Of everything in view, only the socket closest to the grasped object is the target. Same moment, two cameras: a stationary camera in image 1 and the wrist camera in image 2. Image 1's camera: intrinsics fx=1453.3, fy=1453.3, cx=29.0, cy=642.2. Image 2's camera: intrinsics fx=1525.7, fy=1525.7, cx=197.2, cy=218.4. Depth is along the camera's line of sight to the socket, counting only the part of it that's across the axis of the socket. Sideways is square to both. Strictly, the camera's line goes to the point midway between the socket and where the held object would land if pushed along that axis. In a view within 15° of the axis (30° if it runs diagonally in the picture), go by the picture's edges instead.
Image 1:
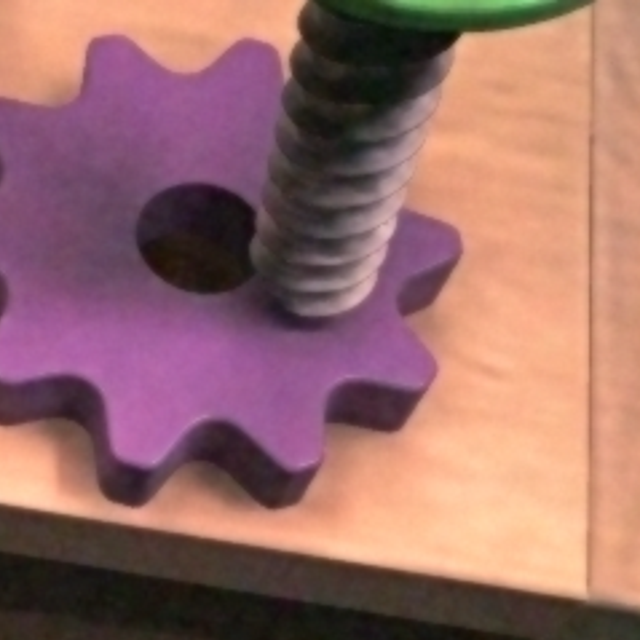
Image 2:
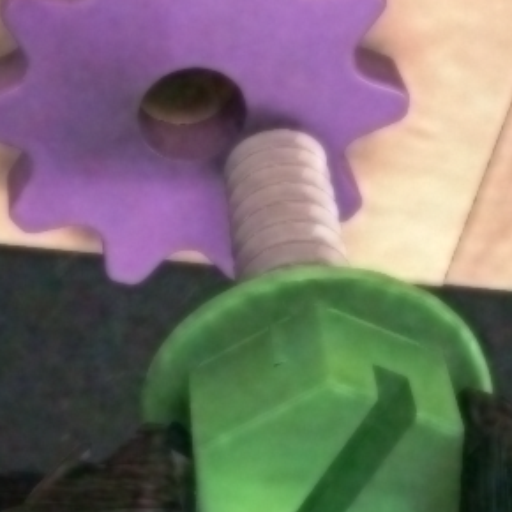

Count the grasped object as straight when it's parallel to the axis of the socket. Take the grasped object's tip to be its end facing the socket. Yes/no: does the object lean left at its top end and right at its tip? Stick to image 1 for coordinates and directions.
yes

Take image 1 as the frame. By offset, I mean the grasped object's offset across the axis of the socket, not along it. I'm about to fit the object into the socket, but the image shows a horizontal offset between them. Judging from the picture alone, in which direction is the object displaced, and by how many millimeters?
Right, 12 mm.

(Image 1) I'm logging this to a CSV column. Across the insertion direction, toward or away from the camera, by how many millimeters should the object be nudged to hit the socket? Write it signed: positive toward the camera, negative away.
-1

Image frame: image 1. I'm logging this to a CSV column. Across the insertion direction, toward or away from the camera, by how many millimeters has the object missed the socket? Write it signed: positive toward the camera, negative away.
1

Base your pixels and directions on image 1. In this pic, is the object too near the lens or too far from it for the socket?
Too near
